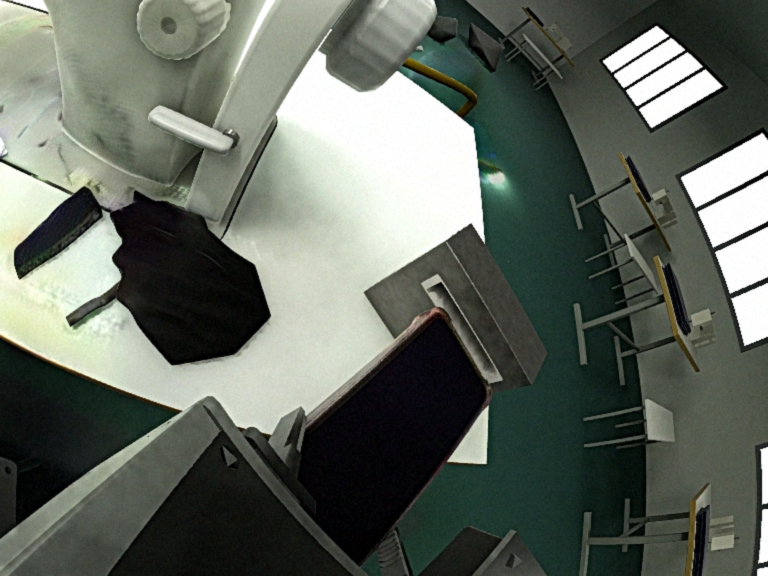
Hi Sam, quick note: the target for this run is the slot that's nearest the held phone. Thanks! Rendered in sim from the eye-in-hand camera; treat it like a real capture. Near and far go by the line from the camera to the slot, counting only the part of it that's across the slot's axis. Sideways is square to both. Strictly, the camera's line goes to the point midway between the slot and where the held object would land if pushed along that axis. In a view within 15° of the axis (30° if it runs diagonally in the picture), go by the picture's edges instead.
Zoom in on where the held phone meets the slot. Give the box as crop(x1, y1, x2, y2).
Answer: crop(240, 200, 580, 540)
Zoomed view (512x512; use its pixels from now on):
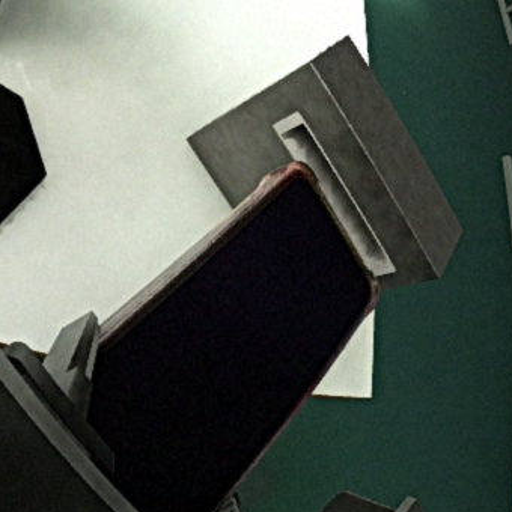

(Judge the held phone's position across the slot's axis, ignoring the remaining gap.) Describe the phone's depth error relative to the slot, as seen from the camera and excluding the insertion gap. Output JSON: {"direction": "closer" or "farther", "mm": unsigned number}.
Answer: {"direction": "farther", "mm": 2.0}

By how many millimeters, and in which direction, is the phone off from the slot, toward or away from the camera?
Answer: 2.0 mm away from the camera

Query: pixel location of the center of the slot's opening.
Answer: [336, 199]

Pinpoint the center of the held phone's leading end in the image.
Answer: [335, 228]

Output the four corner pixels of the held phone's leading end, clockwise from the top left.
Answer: [287, 170], [308, 161], [381, 283], [358, 287]

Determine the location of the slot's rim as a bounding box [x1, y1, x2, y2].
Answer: [280, 122, 389, 268]

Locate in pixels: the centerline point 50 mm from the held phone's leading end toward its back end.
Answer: [280, 293]

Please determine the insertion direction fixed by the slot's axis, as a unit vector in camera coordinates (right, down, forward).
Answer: [0.60, -0.42, 0.68]

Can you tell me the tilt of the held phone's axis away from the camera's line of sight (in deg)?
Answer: 45°

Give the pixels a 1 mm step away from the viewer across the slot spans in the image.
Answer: 1.5

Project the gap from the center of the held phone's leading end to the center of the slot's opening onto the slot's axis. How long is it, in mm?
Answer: 13.8 mm

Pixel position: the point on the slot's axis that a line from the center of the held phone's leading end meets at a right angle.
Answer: [323, 214]

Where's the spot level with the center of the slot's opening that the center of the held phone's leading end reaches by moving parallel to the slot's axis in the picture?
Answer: [347, 213]
